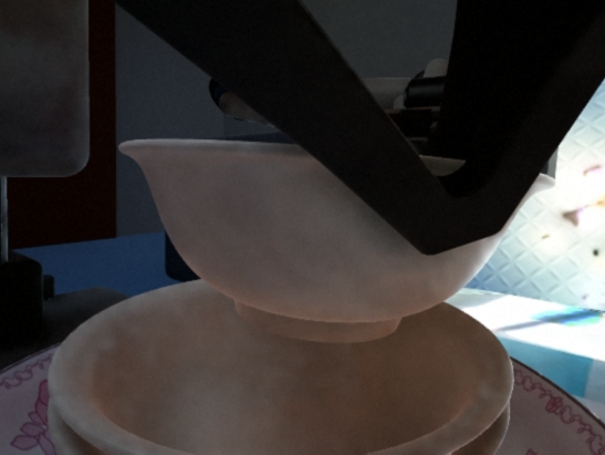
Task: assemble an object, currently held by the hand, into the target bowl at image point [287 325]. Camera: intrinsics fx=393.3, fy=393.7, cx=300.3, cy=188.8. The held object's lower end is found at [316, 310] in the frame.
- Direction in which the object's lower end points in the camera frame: [-0.09, 1.00, 0.01]
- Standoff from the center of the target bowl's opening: 2.1 mm
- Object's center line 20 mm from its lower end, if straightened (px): [317, 244]
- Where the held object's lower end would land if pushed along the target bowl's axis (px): [316, 317]

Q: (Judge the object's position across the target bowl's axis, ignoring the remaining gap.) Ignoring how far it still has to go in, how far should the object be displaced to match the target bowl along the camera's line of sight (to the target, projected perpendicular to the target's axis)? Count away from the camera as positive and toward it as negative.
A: -6.6 mm

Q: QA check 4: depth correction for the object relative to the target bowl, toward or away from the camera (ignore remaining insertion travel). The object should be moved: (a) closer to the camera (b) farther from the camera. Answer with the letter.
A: a

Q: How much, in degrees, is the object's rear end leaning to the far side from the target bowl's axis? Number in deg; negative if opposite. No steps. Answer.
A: 1

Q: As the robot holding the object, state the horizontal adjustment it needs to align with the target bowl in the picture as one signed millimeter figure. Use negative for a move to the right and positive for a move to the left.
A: +8.4 mm

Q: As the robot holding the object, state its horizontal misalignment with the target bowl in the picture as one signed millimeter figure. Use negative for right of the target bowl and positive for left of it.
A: -8.4 mm
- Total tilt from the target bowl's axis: 5°
